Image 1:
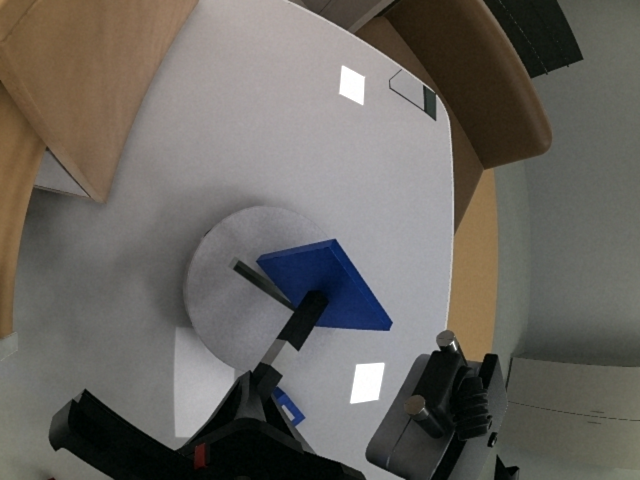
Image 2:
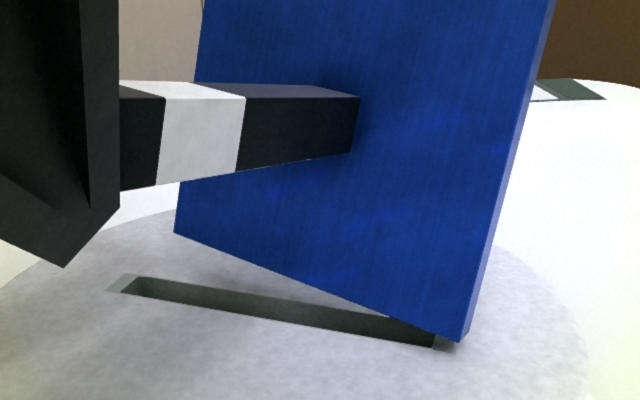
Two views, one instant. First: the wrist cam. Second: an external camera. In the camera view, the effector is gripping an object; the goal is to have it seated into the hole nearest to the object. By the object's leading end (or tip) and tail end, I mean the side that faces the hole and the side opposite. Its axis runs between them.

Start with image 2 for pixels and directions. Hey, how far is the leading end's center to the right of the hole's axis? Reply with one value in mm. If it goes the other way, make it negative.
8.9
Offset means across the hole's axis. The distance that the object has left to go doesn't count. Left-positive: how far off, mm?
-8.9 mm
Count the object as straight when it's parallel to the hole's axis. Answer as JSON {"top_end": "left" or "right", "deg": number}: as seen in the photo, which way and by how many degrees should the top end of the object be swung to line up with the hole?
{"top_end": "left", "deg": 11.6}
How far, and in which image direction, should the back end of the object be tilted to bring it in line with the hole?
11.6° to the left
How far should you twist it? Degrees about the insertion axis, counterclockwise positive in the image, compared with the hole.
+11.0
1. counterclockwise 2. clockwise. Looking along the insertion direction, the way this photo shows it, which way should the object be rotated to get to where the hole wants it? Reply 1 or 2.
1
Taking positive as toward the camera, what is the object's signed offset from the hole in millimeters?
-1.2 mm
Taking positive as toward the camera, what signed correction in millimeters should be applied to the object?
+1.2 mm
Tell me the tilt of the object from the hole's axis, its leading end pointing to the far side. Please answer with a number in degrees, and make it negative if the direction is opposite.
-7.5
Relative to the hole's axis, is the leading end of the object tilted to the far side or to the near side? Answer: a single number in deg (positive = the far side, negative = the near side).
-7.5
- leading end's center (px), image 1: (288, 293)
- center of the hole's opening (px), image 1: (274, 291)
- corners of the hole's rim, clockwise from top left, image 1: (239, 259), (311, 311), (306, 320), (232, 269)
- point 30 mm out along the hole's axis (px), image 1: (290, 294)
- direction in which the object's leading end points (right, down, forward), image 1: [-0.69, 0.16, 0.70]
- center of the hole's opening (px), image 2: (271, 308)
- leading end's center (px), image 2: (308, 278)
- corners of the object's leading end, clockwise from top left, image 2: (172, 233), (191, 227), (469, 332), (458, 344)
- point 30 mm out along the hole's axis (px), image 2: (265, 189)
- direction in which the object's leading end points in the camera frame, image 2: [-0.18, 0.95, 0.25]
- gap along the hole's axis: 6.9 mm
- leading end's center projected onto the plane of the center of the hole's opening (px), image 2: (308, 304)
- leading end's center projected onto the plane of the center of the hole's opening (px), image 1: (284, 292)
